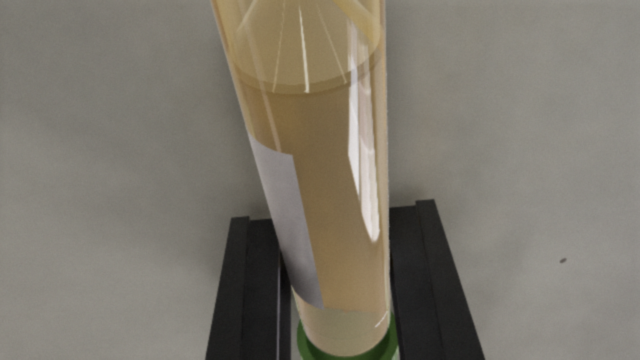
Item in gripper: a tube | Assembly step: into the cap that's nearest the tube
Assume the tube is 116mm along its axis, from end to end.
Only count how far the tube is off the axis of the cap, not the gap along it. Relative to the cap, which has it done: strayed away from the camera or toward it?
toward
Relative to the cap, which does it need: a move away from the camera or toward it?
away
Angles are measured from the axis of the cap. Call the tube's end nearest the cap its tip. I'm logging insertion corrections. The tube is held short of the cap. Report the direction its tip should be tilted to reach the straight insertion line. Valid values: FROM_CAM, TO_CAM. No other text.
TO_CAM
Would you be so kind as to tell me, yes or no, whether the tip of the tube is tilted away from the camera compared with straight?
Yes
